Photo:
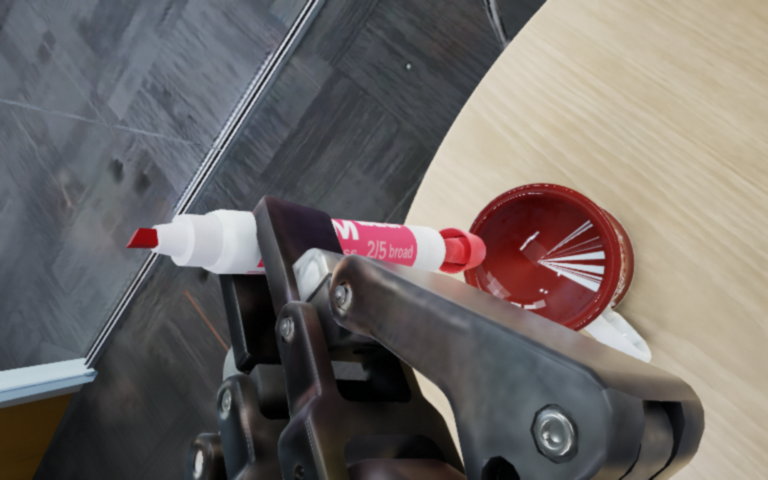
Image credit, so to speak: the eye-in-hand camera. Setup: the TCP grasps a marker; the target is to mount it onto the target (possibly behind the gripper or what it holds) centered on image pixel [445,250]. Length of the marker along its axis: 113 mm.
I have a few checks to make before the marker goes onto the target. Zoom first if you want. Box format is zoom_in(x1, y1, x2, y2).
zoom_in(380, 170, 510, 300)
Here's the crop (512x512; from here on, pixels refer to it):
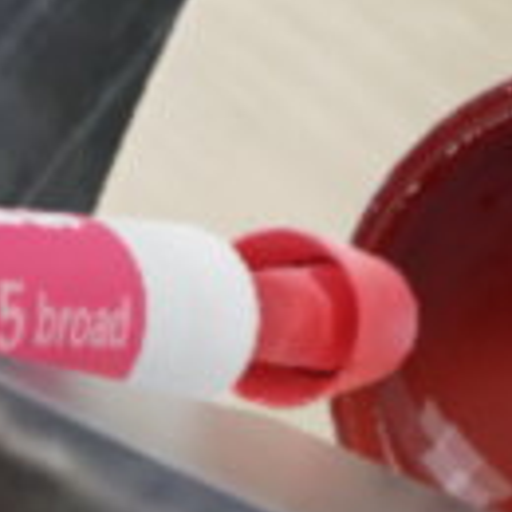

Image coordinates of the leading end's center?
(184, 318)

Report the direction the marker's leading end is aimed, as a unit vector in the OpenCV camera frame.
[0.66, 0.04, 0.75]

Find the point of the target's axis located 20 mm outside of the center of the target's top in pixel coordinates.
(172, 313)

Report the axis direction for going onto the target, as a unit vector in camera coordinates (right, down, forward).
[0.49, 0.03, 0.87]

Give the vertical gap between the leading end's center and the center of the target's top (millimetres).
10.1 mm

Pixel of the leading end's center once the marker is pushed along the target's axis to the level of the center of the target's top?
(226, 319)

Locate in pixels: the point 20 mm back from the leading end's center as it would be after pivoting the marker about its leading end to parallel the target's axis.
(90, 315)

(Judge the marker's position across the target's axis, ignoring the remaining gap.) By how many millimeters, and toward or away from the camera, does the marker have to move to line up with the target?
3.4 mm toward the camera.

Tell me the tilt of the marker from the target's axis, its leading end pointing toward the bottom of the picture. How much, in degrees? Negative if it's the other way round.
0

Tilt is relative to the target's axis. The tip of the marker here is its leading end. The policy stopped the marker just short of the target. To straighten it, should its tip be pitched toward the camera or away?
Its tip should be pitched away from the camera.

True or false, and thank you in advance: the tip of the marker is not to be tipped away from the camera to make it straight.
False
